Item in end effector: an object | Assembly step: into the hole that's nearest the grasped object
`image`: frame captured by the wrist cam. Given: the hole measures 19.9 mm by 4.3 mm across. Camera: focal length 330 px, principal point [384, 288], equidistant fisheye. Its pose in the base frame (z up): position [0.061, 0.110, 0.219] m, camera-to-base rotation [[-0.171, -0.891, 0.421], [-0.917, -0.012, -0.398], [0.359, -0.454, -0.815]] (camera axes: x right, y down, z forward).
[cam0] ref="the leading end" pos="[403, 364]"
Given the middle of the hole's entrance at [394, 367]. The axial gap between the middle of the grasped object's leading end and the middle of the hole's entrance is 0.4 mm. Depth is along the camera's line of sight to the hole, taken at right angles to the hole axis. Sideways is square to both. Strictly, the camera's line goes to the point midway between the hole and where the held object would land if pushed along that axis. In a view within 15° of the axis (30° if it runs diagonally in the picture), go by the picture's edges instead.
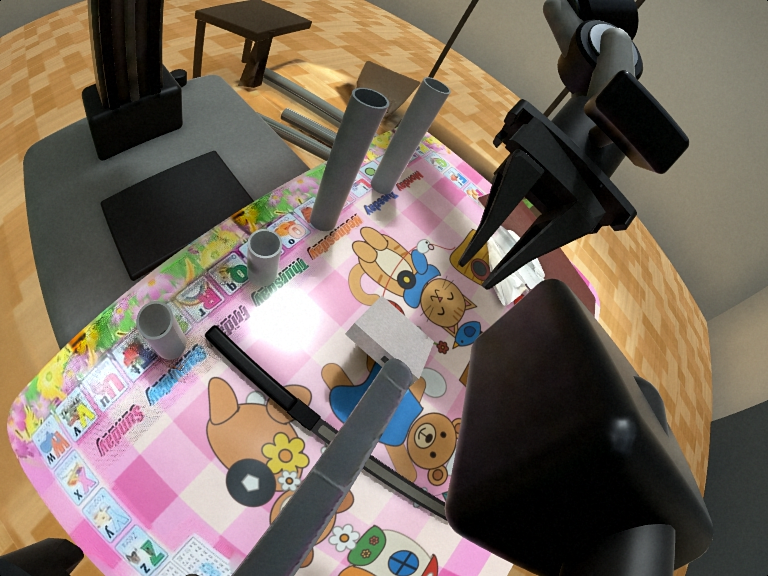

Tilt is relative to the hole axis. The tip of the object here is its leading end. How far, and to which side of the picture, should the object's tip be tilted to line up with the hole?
2.3° to the left

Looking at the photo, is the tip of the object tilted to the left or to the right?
To the right.

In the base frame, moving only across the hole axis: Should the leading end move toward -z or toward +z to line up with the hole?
-z

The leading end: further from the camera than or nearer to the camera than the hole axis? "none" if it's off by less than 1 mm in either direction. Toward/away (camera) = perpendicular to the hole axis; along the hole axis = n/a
Nearer

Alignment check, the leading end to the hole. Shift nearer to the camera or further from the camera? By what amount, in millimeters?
5.5 mm further

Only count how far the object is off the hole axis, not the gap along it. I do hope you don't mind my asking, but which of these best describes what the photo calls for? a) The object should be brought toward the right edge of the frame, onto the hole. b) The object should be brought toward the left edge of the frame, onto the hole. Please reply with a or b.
b

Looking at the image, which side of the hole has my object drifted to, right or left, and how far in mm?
Right, 3.8 mm

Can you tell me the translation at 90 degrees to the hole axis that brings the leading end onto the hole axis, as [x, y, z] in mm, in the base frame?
[-0.5, 3.8, -5.5]

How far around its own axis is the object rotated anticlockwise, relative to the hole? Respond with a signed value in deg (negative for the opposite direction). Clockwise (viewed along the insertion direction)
-2.1

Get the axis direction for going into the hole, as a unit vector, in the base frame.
[0.59, -0.64, -0.49]

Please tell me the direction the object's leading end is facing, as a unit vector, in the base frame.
[0.67, -0.69, -0.27]

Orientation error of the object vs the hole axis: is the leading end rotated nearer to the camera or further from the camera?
Nearer

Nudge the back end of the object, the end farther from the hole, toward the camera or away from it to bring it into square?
Toward the camera

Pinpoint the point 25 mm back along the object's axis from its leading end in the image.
[386, 393]

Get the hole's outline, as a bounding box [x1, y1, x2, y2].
[380, 355, 408, 380]

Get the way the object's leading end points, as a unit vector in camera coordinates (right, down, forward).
[0.42, -0.47, 0.78]

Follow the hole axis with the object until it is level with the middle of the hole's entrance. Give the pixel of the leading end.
[403, 364]
